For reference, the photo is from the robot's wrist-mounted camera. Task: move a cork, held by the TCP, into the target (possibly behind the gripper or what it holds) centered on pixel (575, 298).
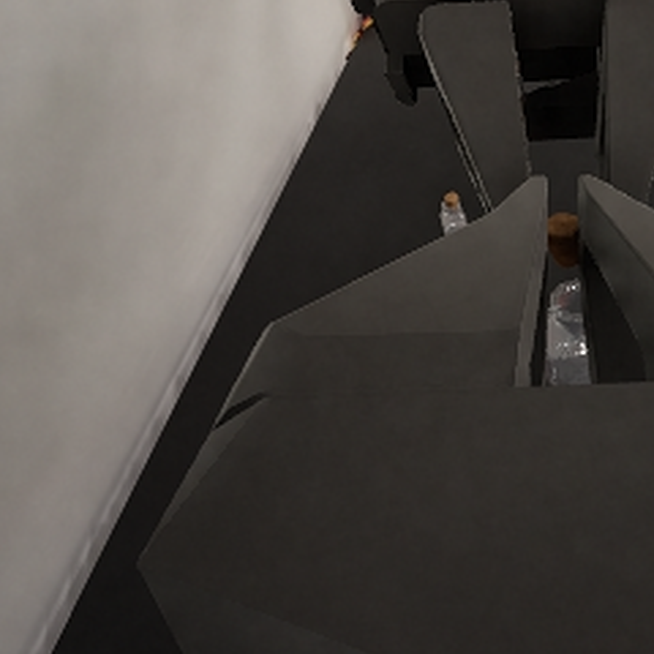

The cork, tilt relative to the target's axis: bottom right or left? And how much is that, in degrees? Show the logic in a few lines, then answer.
Bottom at (568, 261)
10 mm back along its center line: (560, 223)
If it were straight, that would be at (566, 225)
The difference has a component of 6.2 px left
At about 5.15 px/mm, that's 6.2 / 5.15 = 1.2 mm
Its upper end leans asin(1.2 / 10) = 7° that way, so its bottom points right
=> 7 deg right

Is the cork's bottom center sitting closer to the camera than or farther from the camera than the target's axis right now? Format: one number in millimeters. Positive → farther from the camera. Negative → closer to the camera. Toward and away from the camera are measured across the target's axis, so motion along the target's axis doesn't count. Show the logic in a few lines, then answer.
Bottom at (568, 261), target at (575, 298)
Gap along the axis ≈ 4.0 mm
Pushed straight in, it lands at (569, 274)
Its miss has a component of 24.7 px farther from the camera
Scale that way ≈ 3.81 px/mm
Offset = 24.7 / 3.81 = 6.5 mm
=> 6.5

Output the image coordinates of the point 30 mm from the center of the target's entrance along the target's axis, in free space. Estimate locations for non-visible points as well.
(570, 182)
